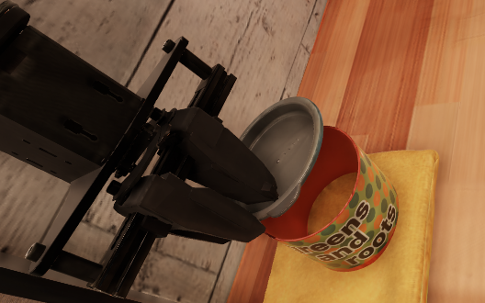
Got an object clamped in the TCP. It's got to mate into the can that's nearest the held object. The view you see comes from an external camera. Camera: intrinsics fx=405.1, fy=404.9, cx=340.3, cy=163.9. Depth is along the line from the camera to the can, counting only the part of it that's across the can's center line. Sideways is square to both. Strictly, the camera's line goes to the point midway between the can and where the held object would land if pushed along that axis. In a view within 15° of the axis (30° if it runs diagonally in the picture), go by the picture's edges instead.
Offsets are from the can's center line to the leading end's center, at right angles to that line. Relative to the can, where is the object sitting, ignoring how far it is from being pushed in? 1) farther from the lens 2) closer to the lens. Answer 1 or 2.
1

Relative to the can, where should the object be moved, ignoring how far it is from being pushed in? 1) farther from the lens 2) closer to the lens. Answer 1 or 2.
2

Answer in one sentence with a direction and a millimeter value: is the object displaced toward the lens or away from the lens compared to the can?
It is displaced 6.5 mm away from the lens.

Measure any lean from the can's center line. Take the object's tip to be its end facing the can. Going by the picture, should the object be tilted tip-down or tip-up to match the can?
tip-down

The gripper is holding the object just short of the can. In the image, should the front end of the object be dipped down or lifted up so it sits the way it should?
down

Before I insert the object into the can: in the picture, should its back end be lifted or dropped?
Lifted

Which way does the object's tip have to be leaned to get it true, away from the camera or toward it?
Away

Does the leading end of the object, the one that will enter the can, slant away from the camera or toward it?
toward

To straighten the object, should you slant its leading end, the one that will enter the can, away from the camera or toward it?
away
